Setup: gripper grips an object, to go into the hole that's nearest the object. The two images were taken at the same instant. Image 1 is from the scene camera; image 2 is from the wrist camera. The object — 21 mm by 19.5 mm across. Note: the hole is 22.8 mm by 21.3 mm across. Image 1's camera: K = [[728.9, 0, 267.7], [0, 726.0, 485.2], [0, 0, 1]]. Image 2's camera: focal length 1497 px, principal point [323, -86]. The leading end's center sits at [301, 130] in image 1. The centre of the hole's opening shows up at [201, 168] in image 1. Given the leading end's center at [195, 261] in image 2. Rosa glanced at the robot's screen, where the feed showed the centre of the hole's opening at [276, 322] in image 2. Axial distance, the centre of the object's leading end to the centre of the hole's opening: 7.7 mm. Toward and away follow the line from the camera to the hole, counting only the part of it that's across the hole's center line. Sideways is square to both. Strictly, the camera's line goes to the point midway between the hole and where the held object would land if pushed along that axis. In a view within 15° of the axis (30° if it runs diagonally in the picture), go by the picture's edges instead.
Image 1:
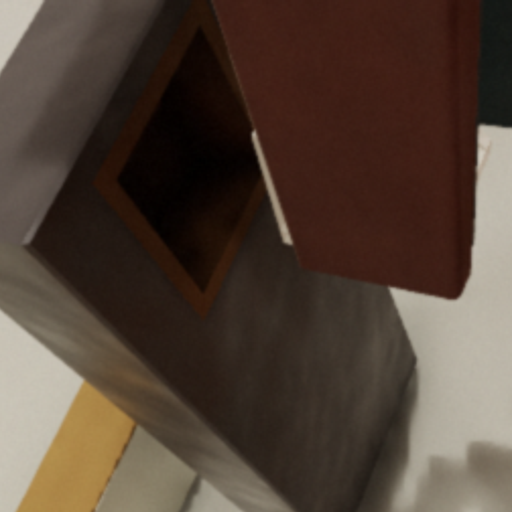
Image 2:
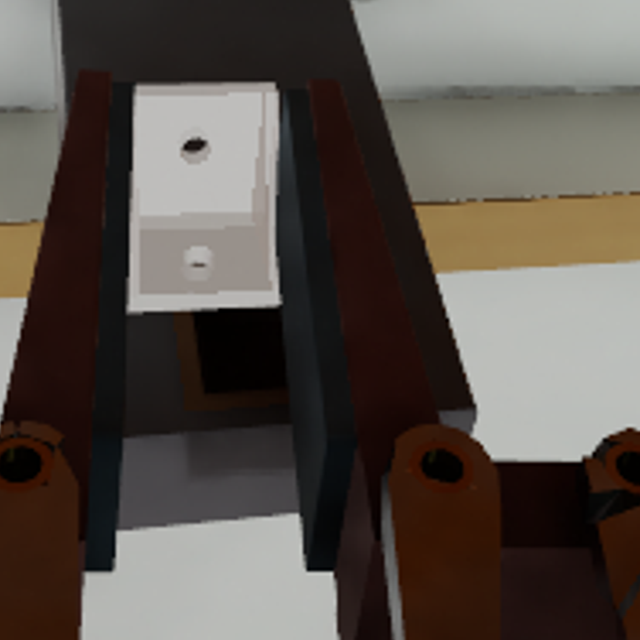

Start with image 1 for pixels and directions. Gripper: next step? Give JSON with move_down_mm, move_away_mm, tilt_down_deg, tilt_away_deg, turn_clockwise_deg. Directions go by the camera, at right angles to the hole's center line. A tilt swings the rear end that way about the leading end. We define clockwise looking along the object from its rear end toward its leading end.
{"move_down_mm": 4.8, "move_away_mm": -11.4, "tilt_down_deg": -8, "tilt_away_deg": -7, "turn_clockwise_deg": -1}

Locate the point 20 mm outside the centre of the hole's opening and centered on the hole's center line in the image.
[342, 175]

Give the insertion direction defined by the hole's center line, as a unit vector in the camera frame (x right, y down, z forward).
[-0.84, -0.25, 0.48]

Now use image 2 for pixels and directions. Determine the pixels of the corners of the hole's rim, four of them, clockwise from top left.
[185, 267], [341, 258], [372, 381], [204, 394]

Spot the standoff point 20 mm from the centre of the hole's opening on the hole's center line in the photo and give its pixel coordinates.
[293, 222]

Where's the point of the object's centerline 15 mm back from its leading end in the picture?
[203, 169]

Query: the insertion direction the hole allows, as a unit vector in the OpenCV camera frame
[-0.13, 0.81, 0.58]

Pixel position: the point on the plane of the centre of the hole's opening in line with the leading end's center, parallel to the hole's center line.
[190, 298]

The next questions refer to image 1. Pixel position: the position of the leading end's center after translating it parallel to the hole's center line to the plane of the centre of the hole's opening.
[252, 129]

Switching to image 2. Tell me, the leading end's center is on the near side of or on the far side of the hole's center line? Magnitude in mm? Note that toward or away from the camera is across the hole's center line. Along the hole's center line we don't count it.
far side, 2 mm

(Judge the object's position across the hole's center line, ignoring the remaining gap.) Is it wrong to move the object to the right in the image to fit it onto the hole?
No

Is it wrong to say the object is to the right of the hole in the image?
Yes
